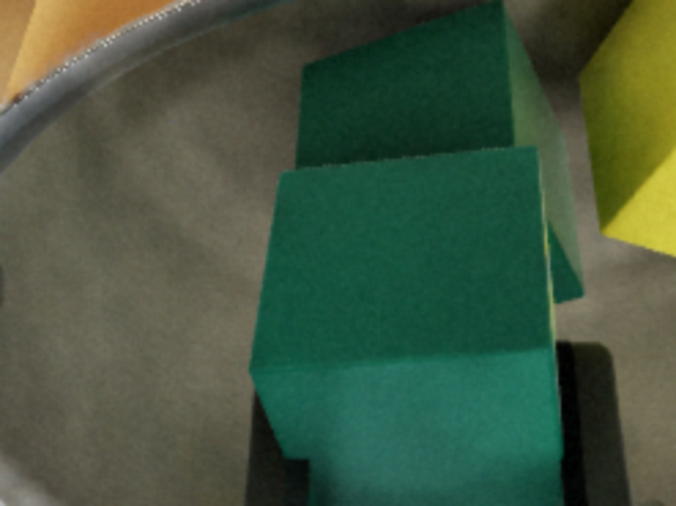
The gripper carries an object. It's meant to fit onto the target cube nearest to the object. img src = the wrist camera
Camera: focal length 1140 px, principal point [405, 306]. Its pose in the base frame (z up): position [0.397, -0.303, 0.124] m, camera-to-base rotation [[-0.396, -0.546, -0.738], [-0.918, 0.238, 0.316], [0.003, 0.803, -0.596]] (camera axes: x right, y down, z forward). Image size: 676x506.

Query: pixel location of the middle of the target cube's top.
[443, 263]

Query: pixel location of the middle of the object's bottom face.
[425, 247]

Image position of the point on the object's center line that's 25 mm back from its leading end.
[420, 414]

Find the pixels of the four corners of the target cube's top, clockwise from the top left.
[286, 224], [515, 156], [587, 299], [385, 349]

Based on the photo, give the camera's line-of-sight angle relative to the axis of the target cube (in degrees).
51°

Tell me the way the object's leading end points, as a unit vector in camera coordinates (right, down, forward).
[0.03, -0.75, 0.67]

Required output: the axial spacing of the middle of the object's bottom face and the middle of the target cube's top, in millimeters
3 mm

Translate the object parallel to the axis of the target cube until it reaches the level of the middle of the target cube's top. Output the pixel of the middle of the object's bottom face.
[424, 226]

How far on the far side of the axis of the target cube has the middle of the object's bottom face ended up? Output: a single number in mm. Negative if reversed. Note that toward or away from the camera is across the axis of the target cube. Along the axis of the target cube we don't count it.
-7

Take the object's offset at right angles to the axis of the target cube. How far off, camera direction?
7 mm too close to the camera.

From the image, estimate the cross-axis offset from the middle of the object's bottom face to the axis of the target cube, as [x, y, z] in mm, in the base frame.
[-7.6, 0.6, 0.0]

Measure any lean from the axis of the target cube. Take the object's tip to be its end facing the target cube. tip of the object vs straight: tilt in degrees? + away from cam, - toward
+5°

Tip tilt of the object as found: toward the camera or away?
As found, the tip is tilted 5° away from the camera.

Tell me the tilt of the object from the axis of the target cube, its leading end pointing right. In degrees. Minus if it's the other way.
+2

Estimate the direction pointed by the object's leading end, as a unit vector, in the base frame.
[-0.10, 0.00, -1.00]

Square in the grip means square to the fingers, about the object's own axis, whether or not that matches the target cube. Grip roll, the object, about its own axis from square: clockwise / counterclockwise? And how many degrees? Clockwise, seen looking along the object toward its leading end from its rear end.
counterclockwise, 7°

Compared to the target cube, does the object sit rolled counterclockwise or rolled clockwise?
clockwise

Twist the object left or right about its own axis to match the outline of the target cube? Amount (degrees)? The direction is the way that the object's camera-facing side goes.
left, 14°

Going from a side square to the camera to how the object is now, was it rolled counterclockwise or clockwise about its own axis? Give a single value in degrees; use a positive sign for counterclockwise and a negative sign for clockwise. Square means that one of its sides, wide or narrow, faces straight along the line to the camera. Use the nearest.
+10

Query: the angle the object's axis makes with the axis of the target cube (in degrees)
6°
